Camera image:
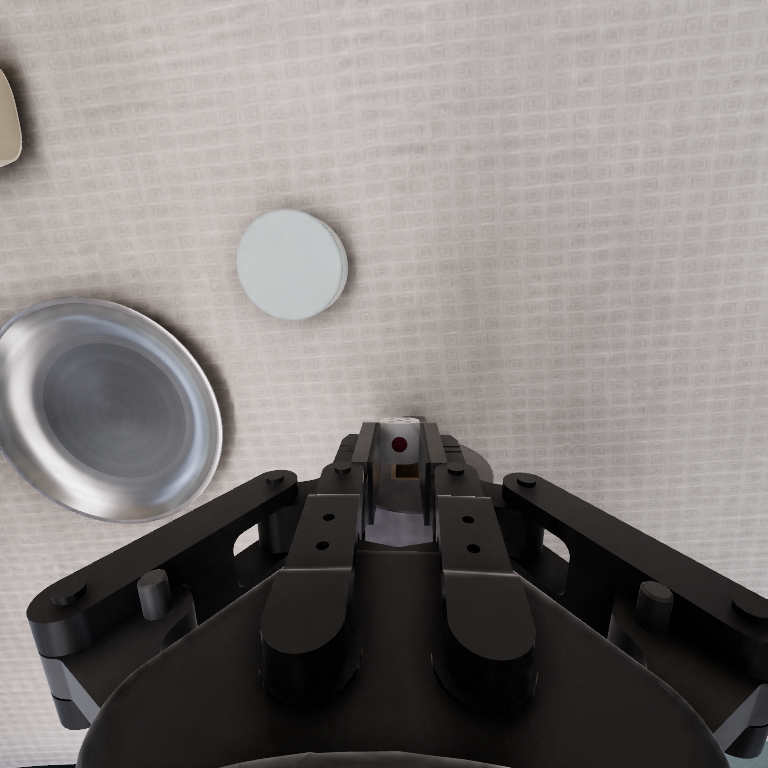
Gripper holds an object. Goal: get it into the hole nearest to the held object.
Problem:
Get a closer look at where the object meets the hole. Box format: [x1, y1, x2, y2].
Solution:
[310, 400, 460, 550]
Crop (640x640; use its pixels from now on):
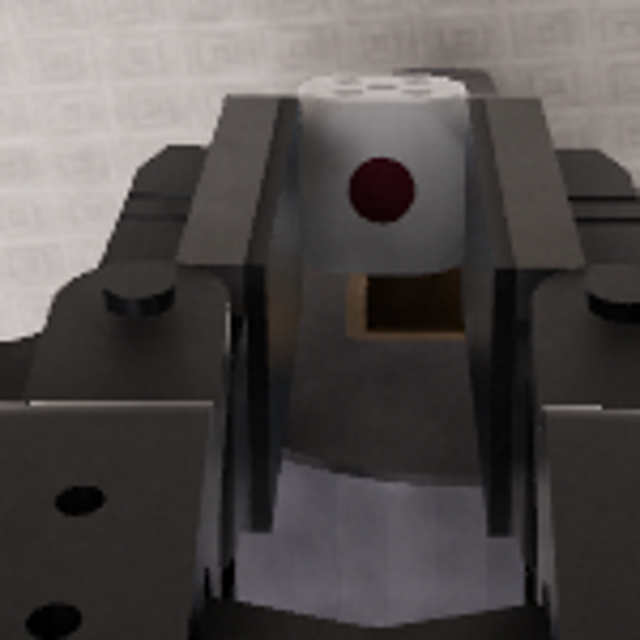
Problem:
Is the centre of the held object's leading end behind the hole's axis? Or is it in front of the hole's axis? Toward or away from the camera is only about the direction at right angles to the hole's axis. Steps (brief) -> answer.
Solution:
Leading end at (382, 254), hole at (452, 287)
Gap along the axis ≈ 8.1 mm
Pushed straight in, it lands at (384, 329)
Its miss has a component of 41.8 px toward the viewer
Scale that way ≈ 5.0 px/mm
Offset = 41.8 / 5.0 = 8.4 mm
Answer: In front
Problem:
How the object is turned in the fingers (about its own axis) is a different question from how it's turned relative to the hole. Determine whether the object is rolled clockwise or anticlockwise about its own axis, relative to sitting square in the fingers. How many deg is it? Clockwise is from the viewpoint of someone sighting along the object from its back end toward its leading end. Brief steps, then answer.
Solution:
Across its leading end, its midline runs from (298, 254) to (467, 255)
Square in the fingers, that would run from (298, 254) to (467, 254)
So it's rolled about 0°
Answer: 0°
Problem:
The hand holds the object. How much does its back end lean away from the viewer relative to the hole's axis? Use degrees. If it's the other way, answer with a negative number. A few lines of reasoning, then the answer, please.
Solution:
Leading end at (382, 254)
10 mm back along its center line: (382, 152)
If it were straight, that would be at (381, 159)
The difference has a component of 9.1 px away from the viewer
At about 4.35 px/mm, that's 9.1 / 4.35 = 2.1 mm
Its back end leans asin(2.1 / 10) = 12° that way, so its leading end points toward the viewer
Answer: 12
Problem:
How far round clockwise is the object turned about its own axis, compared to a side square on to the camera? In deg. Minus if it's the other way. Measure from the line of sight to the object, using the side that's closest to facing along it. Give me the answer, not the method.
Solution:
1
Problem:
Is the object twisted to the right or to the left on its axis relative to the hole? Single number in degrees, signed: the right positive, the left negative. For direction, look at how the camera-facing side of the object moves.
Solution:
0
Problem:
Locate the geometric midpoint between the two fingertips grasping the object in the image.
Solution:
(382, 225)
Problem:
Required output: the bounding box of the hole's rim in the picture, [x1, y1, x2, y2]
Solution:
[358, 246, 551, 334]
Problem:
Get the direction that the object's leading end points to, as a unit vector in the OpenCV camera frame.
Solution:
[0.01, 1.00, 0.08]
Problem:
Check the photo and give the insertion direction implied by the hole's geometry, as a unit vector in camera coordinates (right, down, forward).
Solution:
[0.02, 0.96, 0.29]
